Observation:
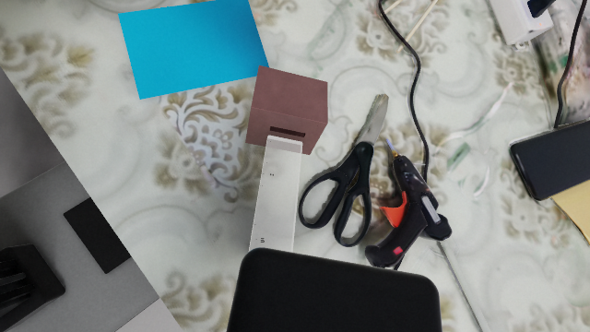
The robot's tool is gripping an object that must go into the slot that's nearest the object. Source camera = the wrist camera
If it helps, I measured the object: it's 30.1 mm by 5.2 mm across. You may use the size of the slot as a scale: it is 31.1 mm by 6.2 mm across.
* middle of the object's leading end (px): (285, 139)
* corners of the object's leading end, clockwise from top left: (268, 134), (302, 141), (301, 144), (267, 137)
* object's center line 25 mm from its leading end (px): (281, 165)
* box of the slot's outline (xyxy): [269, 126, 305, 137]
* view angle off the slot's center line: 52°
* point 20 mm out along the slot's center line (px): (285, 151)
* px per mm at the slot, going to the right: 1.2
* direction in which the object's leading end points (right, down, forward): [0.09, -0.88, 0.46]
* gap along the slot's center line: 8.2 mm
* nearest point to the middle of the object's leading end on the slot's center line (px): (287, 139)
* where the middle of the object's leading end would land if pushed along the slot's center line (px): (285, 132)

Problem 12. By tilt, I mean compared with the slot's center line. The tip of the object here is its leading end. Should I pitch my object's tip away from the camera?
Yes.

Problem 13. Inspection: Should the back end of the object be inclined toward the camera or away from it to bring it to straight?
The back end should be inclined 3° toward the camera.

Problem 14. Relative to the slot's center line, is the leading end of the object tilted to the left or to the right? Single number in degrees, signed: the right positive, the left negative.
+1

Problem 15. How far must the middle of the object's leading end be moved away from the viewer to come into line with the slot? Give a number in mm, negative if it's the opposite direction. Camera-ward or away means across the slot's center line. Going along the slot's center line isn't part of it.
-0.7
